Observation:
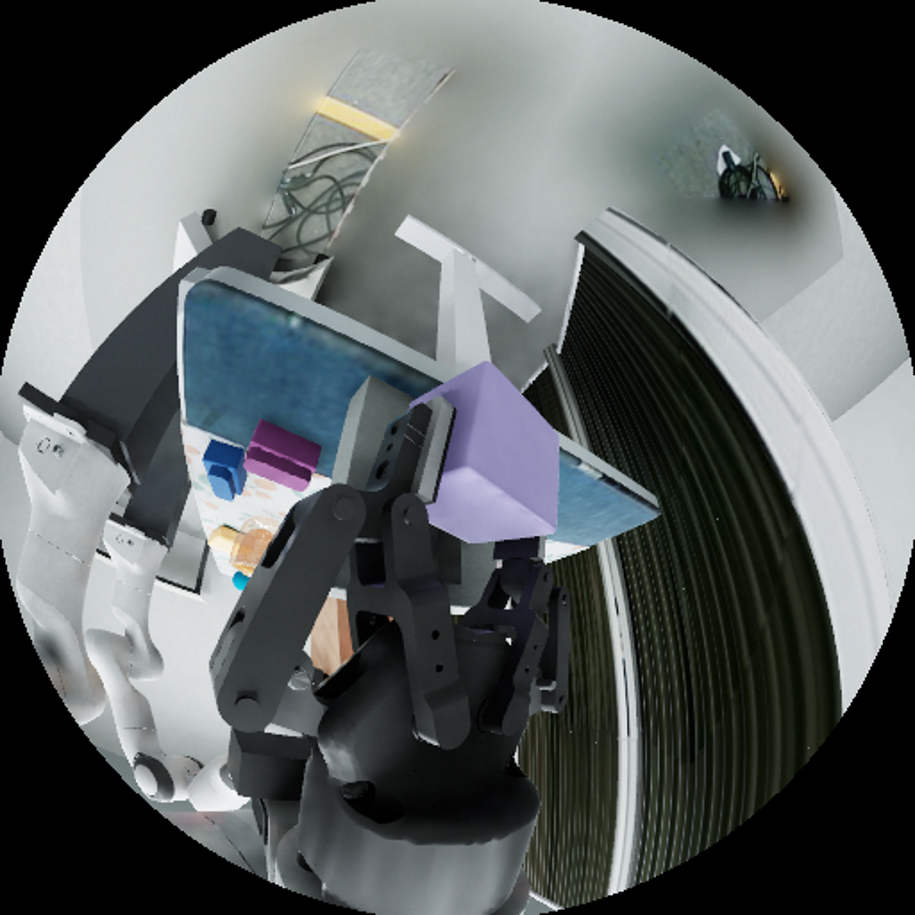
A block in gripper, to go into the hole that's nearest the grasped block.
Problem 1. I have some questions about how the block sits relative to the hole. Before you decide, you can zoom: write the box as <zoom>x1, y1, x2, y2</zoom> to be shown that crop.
<zoom>240, 260, 640, 660</zoom>
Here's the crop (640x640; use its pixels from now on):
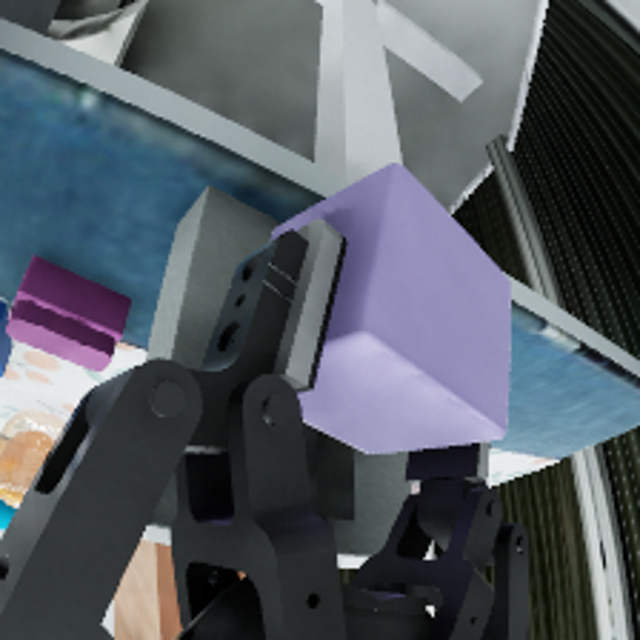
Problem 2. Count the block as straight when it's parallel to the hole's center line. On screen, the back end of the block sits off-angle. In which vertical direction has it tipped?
Down
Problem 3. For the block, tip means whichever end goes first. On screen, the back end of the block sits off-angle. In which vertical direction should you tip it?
Up
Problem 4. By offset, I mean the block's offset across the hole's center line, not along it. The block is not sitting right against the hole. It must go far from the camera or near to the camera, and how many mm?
Far from the camera, by 5.0 mm.
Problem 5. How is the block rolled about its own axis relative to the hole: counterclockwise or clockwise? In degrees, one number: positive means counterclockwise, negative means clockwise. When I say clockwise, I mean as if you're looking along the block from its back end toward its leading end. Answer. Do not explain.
-6
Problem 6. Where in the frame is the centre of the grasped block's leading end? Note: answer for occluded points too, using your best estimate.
[320, 347]
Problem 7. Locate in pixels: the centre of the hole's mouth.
[290, 439]
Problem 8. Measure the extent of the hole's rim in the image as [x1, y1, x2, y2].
[208, 349, 355, 521]
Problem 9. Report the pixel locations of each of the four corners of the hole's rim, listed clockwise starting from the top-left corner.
[223, 349], [352, 397], [355, 521], [208, 494]
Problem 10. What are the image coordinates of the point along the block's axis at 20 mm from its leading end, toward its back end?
[373, 330]
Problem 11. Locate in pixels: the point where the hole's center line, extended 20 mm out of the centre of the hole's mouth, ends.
[327, 422]
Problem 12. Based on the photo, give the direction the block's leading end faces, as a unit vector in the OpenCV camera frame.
[-0.72, 0.25, 0.65]
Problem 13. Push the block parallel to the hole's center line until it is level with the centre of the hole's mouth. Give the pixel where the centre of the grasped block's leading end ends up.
[250, 392]
